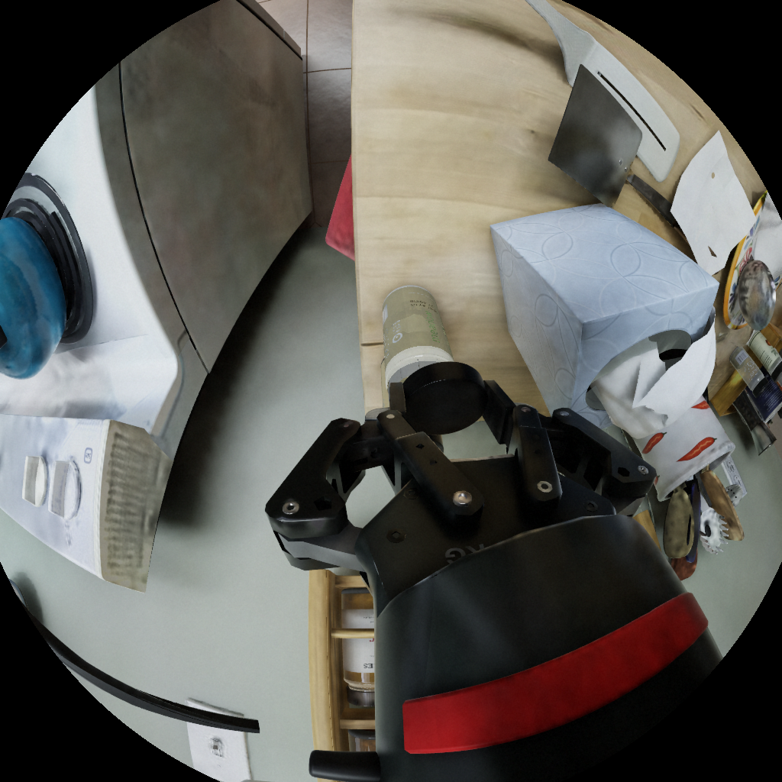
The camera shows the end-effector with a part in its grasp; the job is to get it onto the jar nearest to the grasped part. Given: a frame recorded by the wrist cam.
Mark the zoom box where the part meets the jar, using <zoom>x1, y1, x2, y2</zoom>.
<zoom>340, 260, 540, 460</zoom>
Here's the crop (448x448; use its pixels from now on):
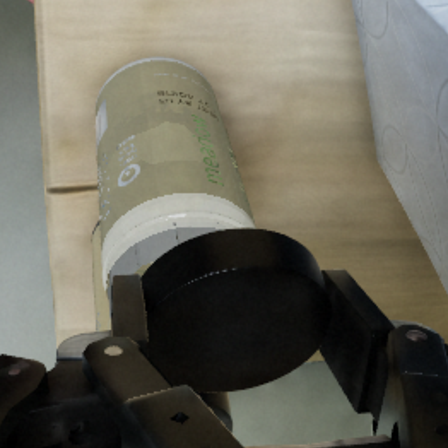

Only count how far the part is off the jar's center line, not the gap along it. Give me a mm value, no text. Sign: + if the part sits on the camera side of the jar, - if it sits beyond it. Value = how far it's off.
6.0

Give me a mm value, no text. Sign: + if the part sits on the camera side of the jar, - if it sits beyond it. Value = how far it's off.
6.0

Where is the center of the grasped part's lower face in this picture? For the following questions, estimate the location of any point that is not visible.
(228, 299)

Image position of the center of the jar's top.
(189, 304)

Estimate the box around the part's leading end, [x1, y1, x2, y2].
[132, 227, 321, 357]

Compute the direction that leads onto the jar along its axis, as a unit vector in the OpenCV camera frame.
[-0.05, -0.75, 0.66]

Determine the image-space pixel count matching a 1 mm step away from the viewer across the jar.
2.3

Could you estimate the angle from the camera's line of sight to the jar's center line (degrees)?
50

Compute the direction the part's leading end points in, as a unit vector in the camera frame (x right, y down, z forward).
[-0.06, -0.73, 0.68]

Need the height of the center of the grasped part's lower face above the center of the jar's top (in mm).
5.8

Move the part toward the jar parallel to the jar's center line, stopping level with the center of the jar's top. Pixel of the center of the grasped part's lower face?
(224, 282)

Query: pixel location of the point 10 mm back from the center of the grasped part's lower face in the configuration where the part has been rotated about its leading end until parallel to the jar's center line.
(234, 328)

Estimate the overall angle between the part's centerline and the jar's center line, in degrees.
1
